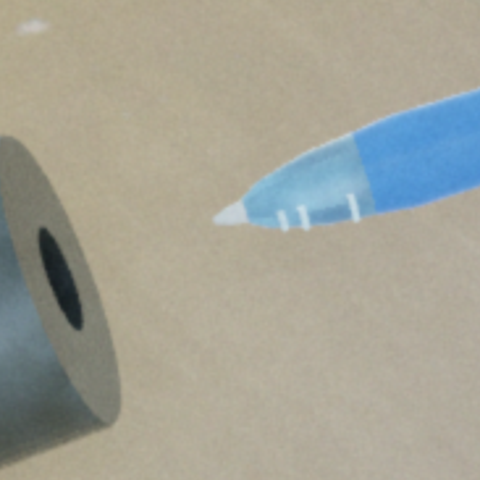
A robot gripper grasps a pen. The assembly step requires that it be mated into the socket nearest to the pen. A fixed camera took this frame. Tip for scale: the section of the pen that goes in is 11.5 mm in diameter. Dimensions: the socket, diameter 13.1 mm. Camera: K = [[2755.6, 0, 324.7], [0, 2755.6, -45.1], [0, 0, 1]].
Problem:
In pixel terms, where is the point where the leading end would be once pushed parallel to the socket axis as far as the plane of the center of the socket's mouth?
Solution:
[71, 276]

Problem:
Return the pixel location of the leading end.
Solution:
[213, 221]

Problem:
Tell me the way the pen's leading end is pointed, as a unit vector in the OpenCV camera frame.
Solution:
[-0.95, 0.29, -0.06]

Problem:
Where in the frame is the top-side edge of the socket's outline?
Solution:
[41, 226]

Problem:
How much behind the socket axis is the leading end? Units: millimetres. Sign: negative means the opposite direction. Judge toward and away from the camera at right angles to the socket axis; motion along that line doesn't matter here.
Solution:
6.4

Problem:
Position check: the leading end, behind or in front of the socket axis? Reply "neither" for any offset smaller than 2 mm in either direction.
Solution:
Behind

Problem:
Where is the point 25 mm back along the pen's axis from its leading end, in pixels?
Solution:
[410, 159]

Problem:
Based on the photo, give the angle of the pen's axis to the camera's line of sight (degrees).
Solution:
89.7 degrees

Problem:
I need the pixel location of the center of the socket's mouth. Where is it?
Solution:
[60, 278]

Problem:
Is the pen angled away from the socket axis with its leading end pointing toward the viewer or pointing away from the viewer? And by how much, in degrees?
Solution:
Toward, 8.5 degrees
